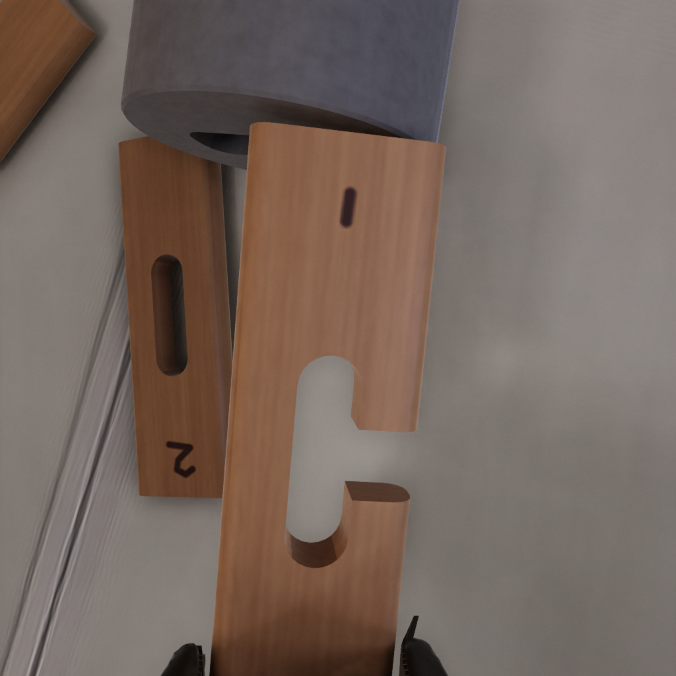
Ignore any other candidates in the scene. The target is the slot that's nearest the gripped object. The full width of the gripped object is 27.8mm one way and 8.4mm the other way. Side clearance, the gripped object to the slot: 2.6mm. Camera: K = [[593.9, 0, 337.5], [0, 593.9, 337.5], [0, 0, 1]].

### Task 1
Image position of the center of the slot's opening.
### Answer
(281, 148)

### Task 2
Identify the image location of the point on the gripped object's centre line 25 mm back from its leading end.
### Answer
(333, 314)

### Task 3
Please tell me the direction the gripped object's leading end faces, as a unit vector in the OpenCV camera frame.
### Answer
[0.09, -0.99, -0.09]

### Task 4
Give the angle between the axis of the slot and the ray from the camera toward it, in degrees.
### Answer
77 degrees

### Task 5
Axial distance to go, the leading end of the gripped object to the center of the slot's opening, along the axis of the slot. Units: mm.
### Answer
2 mm

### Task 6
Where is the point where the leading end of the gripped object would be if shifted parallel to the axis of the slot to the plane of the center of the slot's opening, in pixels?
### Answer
(350, 124)

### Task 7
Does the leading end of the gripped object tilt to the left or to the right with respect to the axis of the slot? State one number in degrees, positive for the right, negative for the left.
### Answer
-4

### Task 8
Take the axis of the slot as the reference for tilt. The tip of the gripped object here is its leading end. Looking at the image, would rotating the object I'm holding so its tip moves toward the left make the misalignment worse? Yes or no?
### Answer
Yes

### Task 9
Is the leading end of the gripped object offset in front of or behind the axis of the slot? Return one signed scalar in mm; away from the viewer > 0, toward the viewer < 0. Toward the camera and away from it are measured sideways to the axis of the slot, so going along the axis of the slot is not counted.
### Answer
-21

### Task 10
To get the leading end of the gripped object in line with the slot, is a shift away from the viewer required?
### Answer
Yes

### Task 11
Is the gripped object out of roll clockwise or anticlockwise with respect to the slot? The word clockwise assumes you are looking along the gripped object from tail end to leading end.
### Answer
Clockwise
